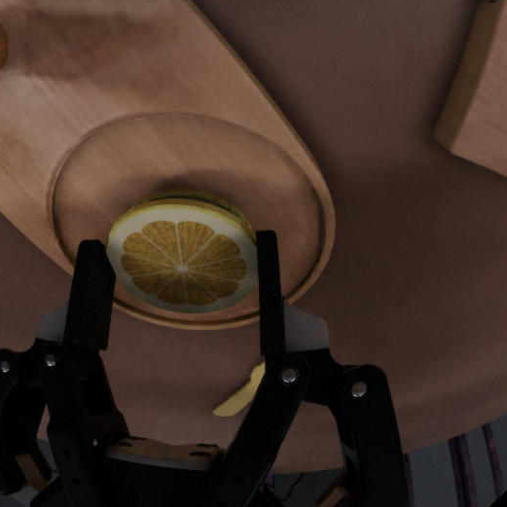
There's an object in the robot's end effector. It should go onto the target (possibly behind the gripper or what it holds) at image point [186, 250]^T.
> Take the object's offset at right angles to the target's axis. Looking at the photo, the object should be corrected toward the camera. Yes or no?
No

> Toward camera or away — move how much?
8.9 mm away from the camera.
